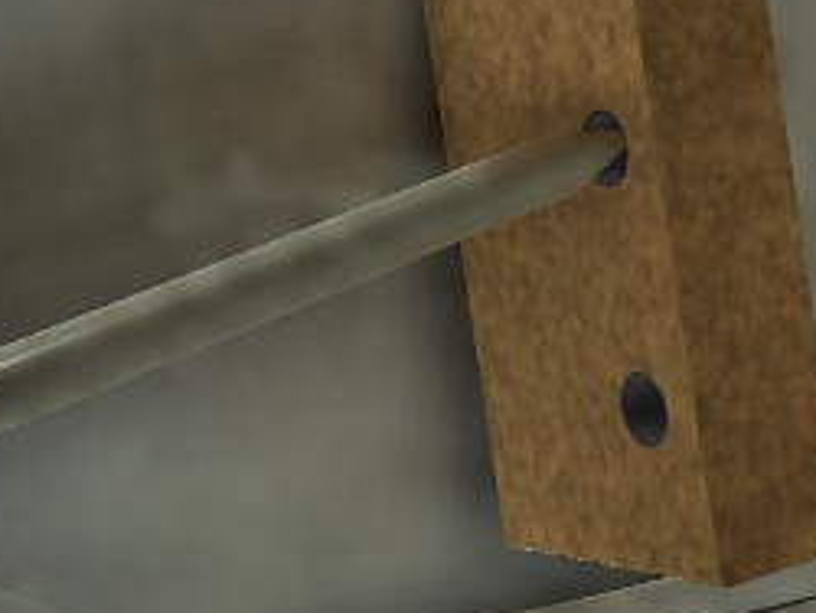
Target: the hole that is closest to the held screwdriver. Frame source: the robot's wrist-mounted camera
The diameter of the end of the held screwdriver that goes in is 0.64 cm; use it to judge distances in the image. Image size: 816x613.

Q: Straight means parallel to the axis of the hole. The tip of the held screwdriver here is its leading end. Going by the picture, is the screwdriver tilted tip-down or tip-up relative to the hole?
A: tip-up
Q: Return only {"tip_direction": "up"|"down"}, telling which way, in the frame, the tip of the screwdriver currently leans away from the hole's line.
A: {"tip_direction": "up"}
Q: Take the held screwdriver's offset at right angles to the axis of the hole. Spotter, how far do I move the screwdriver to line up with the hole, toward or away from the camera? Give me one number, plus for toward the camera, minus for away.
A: -4.7 mm
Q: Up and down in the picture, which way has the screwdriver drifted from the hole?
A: Up
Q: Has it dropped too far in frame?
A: No
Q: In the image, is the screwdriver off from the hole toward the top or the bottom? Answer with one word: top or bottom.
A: top
